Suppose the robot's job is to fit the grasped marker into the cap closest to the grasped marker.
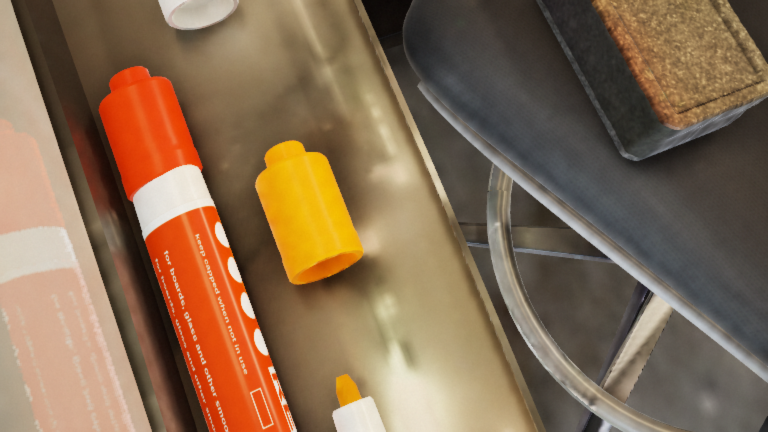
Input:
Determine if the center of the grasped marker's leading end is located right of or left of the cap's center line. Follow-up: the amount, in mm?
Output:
Left, 6.1 mm

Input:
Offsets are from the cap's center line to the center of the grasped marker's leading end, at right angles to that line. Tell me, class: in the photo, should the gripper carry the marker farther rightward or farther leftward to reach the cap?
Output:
It should carry it farther rightward.

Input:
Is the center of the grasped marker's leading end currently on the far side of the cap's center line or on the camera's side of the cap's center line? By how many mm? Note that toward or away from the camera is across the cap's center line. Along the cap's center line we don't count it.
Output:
Far side, 2.3 mm

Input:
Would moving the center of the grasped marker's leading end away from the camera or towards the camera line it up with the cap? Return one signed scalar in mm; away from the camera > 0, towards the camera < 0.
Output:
-2.3

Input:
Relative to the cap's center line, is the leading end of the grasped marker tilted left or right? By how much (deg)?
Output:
Right, 1°

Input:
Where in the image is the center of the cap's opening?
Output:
(327, 267)

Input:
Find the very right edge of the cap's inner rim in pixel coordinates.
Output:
(356, 255)

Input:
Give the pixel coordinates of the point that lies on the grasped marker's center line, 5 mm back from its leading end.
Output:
(349, 397)

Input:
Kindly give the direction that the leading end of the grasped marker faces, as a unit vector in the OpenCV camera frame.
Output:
[-0.38, -0.89, 0.27]

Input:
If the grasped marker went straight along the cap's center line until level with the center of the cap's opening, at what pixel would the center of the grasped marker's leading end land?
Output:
(303, 280)

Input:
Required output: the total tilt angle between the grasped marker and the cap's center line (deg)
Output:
1°
